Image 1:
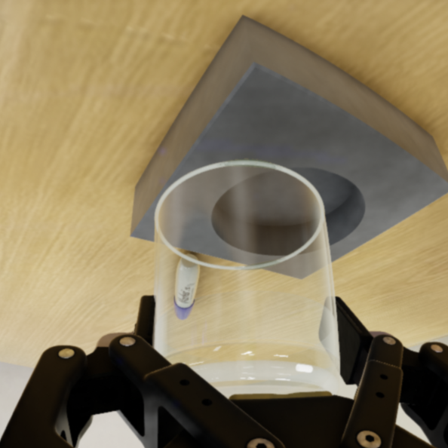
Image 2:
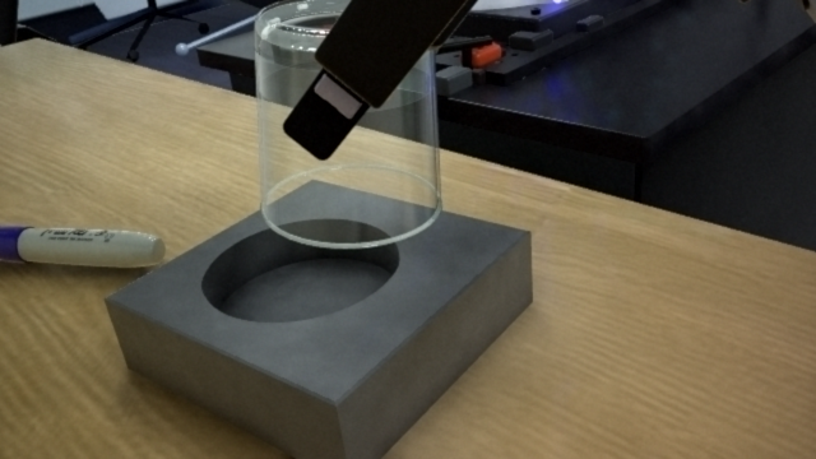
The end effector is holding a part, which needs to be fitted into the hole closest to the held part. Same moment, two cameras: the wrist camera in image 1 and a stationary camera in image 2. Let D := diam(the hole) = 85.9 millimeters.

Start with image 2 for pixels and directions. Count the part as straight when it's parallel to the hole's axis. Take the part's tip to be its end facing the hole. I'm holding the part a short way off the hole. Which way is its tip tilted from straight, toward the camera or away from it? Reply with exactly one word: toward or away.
away
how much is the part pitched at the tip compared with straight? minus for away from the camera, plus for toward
-2°
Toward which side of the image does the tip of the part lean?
Left
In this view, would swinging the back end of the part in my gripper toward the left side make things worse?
No
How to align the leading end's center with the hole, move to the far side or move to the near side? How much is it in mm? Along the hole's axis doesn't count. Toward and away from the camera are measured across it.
22.0 mm to the near side
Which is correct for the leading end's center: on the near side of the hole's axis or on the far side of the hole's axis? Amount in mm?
22.0 mm to the far side
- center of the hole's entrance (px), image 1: x=290, y=218
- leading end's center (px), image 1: x=240, y=221
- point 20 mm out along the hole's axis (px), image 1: x=294, y=251
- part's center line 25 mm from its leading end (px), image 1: x=243, y=264
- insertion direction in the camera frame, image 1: [0.05, -0.92, 0.38]
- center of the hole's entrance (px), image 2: x=301, y=265
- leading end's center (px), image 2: x=352, y=205
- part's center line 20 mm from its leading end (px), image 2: x=350, y=165
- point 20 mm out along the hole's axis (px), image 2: x=293, y=225
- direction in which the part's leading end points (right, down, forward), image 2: [0.00, 0.88, 0.48]
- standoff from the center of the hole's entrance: 13.7 mm
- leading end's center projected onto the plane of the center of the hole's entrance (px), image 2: x=356, y=232
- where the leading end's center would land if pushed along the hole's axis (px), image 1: x=239, y=198
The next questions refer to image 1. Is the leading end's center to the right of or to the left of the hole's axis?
left
